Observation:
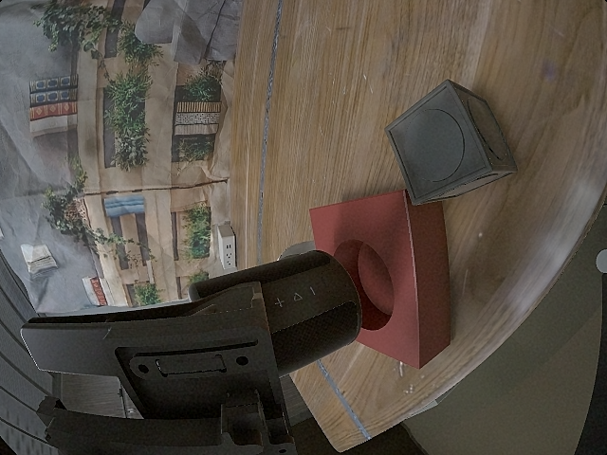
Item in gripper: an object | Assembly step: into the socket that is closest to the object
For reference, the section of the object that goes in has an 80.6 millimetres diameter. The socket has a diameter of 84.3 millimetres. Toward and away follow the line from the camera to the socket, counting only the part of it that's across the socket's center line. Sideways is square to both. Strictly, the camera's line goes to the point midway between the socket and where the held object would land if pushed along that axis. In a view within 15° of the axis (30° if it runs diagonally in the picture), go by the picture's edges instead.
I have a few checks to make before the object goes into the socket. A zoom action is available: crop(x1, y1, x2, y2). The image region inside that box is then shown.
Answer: crop(230, 230, 450, 450)
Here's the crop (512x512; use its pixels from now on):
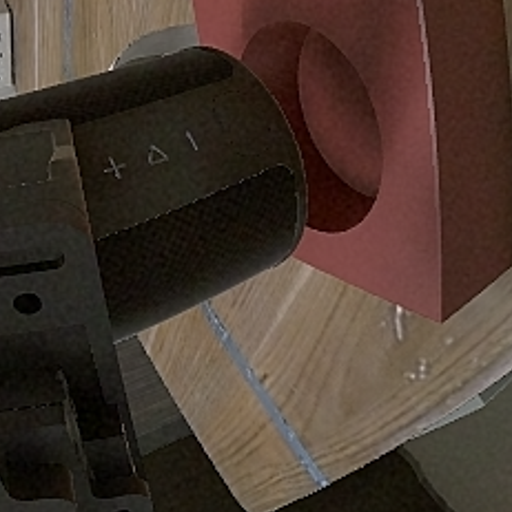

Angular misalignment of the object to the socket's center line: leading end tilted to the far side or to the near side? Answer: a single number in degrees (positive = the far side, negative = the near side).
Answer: 2

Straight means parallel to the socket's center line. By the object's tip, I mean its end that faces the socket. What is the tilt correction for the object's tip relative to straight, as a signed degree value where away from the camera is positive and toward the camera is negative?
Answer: -2°

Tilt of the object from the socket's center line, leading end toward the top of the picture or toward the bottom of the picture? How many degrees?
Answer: up, 2 deg

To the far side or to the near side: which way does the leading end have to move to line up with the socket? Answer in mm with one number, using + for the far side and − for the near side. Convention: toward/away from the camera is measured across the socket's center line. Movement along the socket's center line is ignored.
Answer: 4

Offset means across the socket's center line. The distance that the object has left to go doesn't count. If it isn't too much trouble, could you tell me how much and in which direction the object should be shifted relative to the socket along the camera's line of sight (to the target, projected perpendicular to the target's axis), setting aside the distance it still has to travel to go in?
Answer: 4 mm away from the camera

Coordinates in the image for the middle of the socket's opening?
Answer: [300, 129]

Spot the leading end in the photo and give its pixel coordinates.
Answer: [232, 156]

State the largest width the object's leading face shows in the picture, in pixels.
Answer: 224 px

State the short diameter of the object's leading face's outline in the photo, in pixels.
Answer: 119 px

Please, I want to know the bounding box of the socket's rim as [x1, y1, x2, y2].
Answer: [236, 20, 382, 233]

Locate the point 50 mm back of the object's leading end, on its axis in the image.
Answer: [100, 207]

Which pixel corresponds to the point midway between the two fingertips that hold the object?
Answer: [69, 253]

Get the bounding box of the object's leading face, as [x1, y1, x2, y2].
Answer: [171, 47, 311, 259]

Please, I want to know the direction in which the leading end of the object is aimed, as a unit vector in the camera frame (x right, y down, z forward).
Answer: [0.85, -0.19, 0.50]

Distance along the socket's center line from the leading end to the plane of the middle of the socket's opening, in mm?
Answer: 34 mm

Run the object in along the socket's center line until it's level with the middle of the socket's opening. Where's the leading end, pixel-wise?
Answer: [307, 129]
